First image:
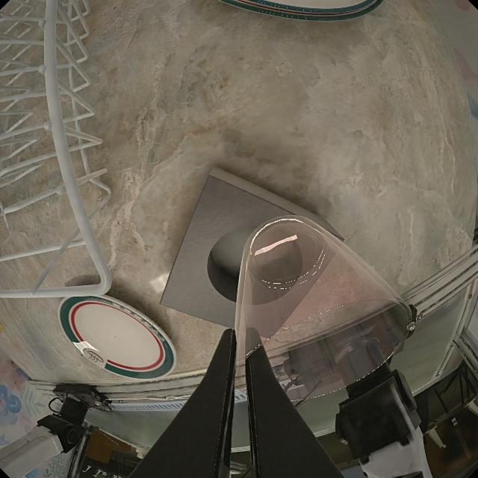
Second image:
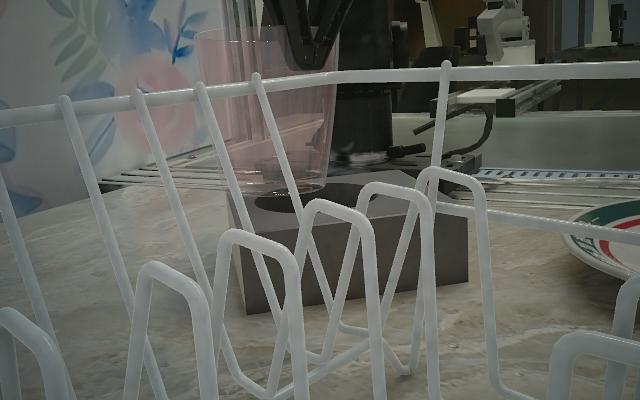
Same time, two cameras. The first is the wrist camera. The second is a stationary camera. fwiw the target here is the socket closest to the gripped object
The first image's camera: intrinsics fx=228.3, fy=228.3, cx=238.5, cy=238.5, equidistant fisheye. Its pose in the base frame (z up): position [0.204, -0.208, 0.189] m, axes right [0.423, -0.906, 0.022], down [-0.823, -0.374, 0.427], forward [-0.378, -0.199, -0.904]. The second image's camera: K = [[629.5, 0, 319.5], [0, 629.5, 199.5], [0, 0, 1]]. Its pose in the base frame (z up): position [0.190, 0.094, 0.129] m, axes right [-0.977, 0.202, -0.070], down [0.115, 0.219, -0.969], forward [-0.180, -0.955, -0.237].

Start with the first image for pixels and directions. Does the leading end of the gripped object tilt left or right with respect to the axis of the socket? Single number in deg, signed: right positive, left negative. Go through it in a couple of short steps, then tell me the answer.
Leading end at [285, 253]
50 mm back along its center line: [305, 302]
If it were straight, that would be at [302, 297]
The difference has a component of 2.0 px right
At about 1.82 px/mm, that's 2.0 / 1.82 = 1.1 mm
Its back end leans asin(1.1 / 50) = 1° that way, so its leading end points left
So: -1
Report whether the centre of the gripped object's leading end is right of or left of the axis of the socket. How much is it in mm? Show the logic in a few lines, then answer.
Leading end at [285, 253], socket at [255, 268]
Gap along the axis ≈ 4.5 mm
Pushed straight in, it lands at [283, 250]
Its miss has a component of 32.3 px right
Scale that way ≈ 1.33 px/mm
Offset = 32.3 / 1.33 = 24.3 mm
So: right, 24.3 mm
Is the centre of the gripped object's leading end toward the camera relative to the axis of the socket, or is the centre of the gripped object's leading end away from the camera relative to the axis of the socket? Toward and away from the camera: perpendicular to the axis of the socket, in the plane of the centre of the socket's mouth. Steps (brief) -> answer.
The first image: leading end at [285, 253], socket at [255, 268]
The second image: leading end at [274, 189], socket at [316, 196]
Let g be the gap along the axis, d the offset away from the first image's camera, and s the offset to the right in the first image
s ≈ 24.2 mm
In the first image it looks -7.7 mm out along the axis: 0.55 g + 0.83 d - 0.11 s = -7.7
In the second image it looks 6.2 mm out along the axis: 0.97 g + 0.18 d + 0.14 s = 6.2
Solving: g = 4.6 mm, d = -9.1 mm
So: toward
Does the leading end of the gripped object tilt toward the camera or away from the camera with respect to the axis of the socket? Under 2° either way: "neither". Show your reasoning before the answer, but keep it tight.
If it were straight, the gripped object would be seen about 31° from end-on
It's seen about 37° from end-on
Its back end leans 37 - 31 = 6° away from the camera, so its leading end points toward the camera
So: toward
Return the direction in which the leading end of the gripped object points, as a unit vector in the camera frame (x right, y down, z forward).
[-0.07, -0.49, 0.87]
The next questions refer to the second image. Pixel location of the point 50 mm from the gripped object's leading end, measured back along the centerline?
[270, 105]
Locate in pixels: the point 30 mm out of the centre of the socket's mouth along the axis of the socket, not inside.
[312, 146]
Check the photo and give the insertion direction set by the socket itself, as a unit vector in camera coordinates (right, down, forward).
[0.07, 0.97, 0.24]
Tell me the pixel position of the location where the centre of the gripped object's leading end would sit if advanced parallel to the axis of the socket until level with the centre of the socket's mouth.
[275, 196]
